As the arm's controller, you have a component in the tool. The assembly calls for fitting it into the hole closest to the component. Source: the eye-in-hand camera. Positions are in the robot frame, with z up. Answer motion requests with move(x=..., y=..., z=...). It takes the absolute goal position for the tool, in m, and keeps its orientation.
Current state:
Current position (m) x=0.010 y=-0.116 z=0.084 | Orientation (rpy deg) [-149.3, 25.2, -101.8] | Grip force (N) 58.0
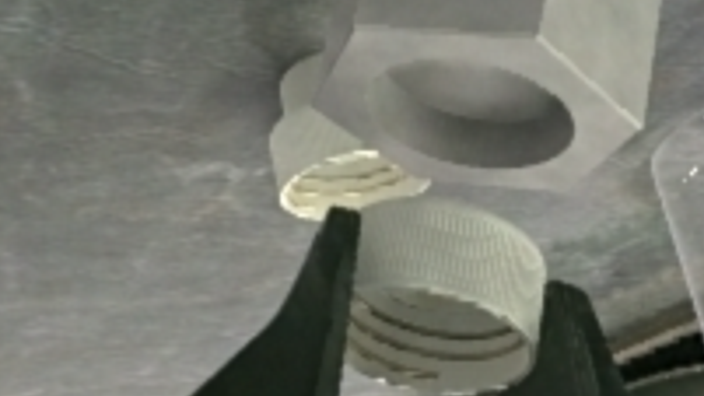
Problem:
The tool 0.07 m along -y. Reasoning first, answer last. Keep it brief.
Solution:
Now at x=0.010 y=-0.116 z=0.084
Move by x=0.000 y=-0.070 z=0.000
x: 0.010 + 0.000 = 0.010
y: -0.116 - 0.070 = -0.186
z: 0.084 + 0.000 = 0.084
Final answer: move(x=0.010, y=-0.186, z=0.084)
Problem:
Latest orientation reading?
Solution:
[-149.3, 25.2, -101.8]
